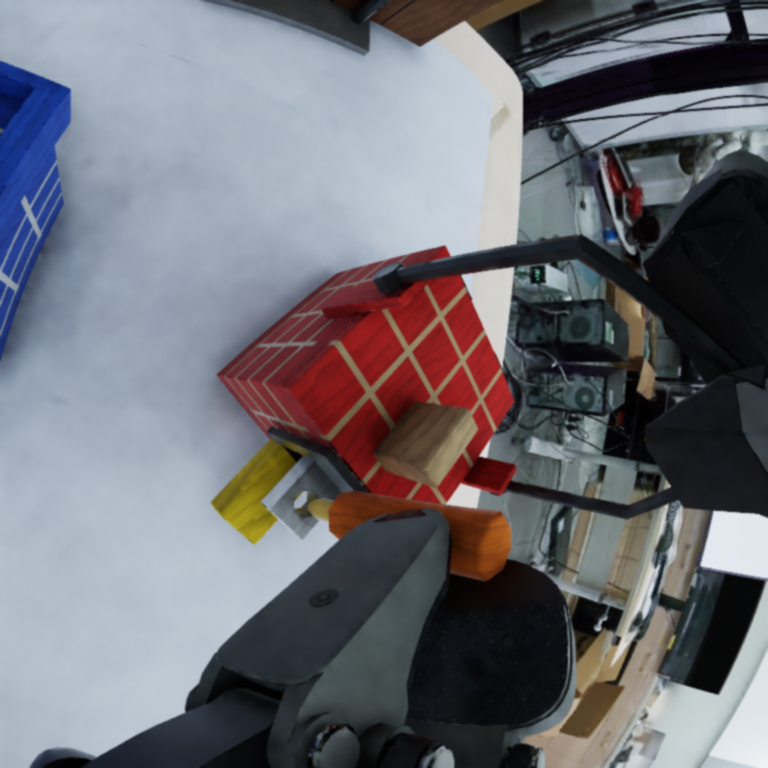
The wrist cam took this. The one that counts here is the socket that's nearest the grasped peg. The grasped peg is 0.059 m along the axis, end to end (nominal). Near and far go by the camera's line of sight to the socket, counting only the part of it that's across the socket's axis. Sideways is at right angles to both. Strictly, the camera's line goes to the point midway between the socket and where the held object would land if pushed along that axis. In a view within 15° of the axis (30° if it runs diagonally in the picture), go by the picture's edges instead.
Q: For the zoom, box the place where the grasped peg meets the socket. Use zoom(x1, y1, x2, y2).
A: zoom(270, 440, 400, 570)
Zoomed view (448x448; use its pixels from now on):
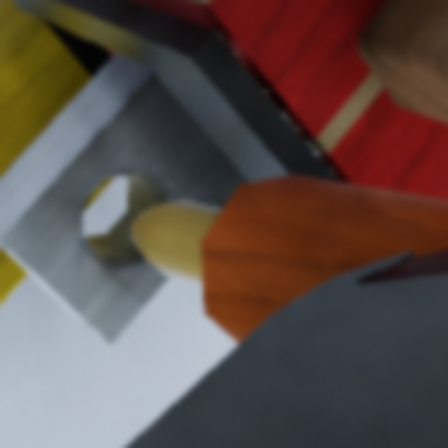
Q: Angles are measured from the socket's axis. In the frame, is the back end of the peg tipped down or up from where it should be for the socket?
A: up
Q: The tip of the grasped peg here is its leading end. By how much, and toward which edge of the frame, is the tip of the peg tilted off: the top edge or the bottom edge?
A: 10° toward the bottom edge
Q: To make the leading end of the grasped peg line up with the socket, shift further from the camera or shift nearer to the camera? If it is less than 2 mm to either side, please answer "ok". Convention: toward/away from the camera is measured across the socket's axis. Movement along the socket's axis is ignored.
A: ok
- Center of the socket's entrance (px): (125, 219)
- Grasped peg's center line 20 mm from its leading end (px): (306, 271)
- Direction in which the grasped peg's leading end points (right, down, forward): [-0.72, 0.08, 0.69]
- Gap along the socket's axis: 3.2 mm
